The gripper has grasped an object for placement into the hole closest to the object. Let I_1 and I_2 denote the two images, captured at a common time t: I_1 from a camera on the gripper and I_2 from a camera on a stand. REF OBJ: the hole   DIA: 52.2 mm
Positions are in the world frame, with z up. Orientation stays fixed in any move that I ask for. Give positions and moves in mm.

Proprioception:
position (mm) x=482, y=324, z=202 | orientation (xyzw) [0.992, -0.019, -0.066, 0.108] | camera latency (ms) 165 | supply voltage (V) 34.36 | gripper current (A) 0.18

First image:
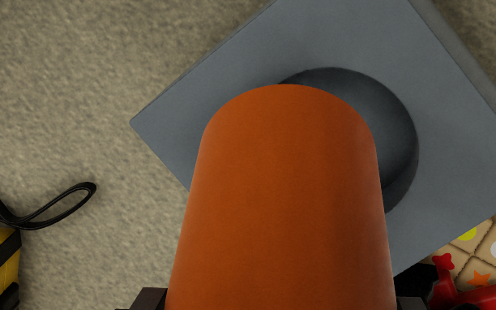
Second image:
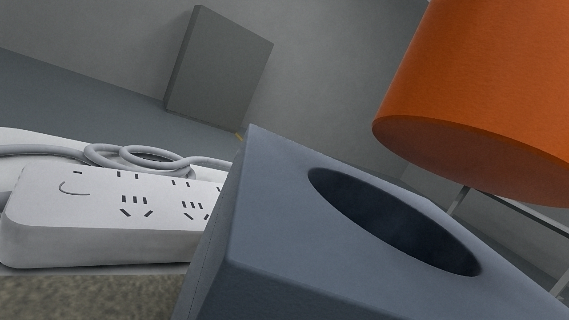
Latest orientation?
[0.992, -0.019, -0.066, 0.108]
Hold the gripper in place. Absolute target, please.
x=482, y=324, z=202
